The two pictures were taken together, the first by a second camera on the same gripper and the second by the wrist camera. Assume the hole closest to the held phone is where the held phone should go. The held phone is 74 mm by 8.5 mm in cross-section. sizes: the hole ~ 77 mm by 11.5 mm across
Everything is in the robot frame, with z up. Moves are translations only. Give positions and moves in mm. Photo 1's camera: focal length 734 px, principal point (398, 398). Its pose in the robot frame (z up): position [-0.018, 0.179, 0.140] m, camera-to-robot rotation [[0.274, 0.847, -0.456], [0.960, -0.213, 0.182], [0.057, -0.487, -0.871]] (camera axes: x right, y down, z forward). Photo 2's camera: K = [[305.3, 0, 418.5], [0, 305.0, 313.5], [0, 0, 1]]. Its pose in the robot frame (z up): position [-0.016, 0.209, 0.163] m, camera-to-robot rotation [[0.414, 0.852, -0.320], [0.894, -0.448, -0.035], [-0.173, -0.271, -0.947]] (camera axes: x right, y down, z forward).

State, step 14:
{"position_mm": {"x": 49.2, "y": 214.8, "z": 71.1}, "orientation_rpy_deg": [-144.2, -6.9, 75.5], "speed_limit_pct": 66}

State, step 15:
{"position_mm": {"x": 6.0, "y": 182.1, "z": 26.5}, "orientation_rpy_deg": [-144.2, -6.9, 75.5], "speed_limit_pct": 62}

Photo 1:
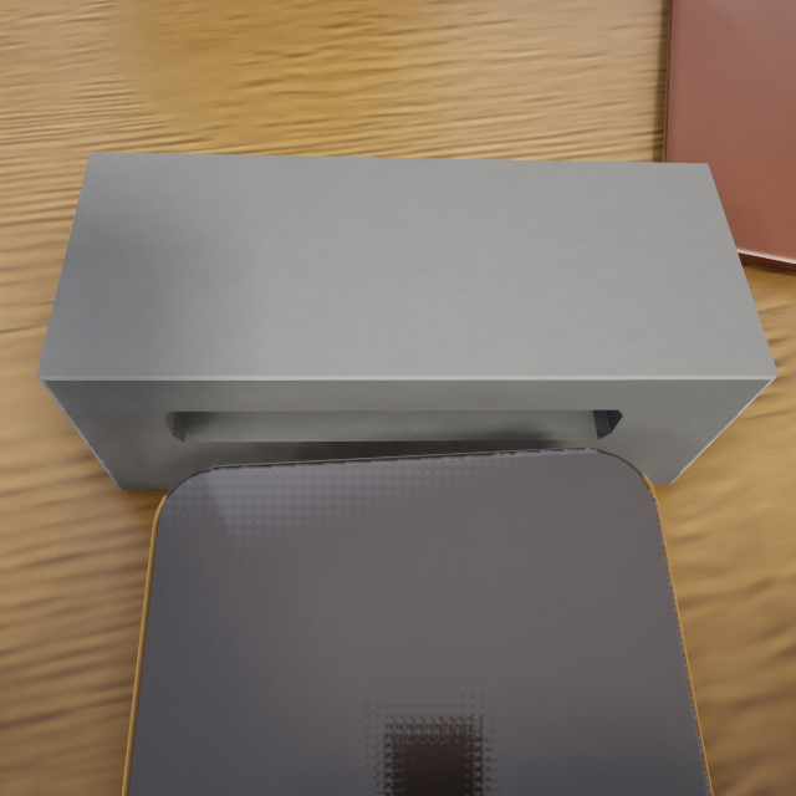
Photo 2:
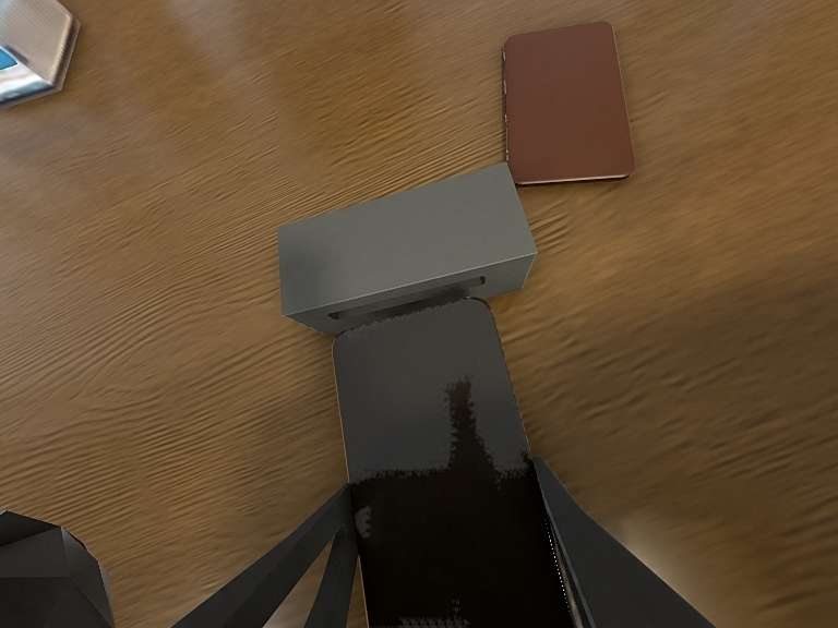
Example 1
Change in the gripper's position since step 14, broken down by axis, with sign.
{"x": -43.2, "y": -32.7, "z": -44.6}
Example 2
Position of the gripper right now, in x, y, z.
{"x": 6.0, "y": 182.1, "z": 26.5}
